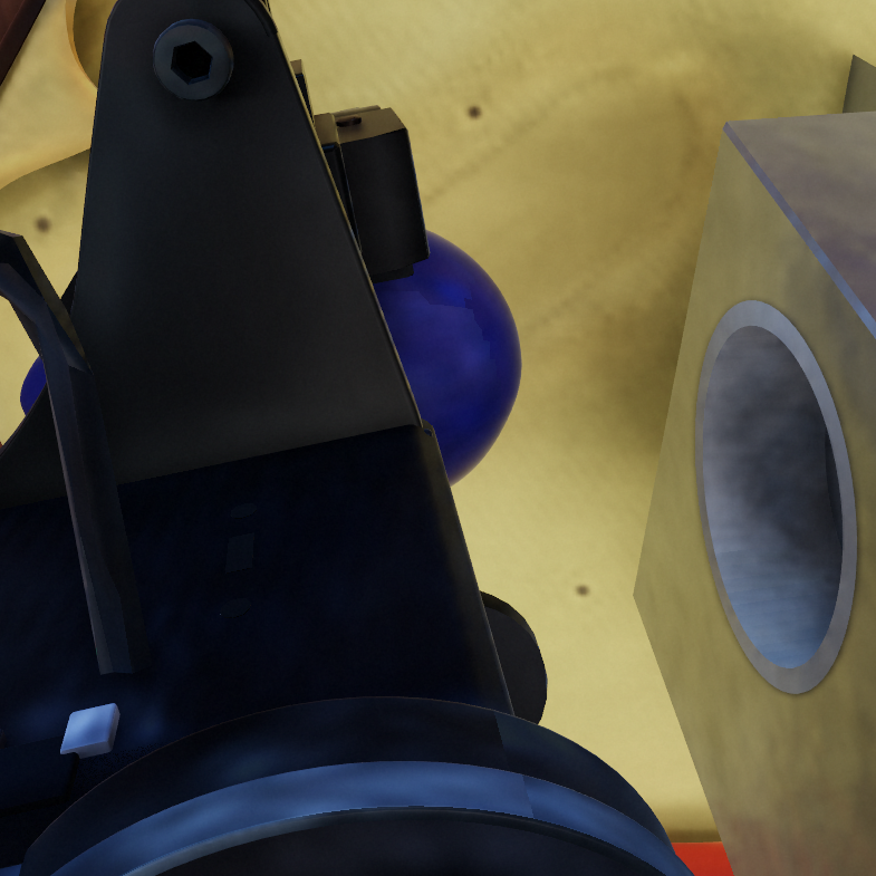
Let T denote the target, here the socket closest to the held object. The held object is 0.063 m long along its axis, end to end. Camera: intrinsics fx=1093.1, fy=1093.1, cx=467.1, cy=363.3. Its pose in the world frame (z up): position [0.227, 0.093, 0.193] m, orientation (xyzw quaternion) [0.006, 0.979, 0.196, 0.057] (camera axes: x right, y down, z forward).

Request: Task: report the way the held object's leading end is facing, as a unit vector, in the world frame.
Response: [-0.96, -0.02, -0.27]
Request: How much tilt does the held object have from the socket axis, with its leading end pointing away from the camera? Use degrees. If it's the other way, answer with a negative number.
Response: -1
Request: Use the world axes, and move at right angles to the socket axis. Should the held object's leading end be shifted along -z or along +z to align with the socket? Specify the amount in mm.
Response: +z, 25.2 mm
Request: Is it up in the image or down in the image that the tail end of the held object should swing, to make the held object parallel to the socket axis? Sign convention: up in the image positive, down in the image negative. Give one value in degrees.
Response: 1
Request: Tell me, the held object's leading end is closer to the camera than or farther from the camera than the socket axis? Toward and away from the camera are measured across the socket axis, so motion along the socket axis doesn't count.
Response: farther
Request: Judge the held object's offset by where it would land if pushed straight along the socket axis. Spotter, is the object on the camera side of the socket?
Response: No
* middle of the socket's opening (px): (761, 496)
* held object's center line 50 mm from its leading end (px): (127, 393)
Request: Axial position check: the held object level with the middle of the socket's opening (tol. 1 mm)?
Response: no
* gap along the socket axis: 23.0 mm
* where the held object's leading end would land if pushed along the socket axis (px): (685, 333)
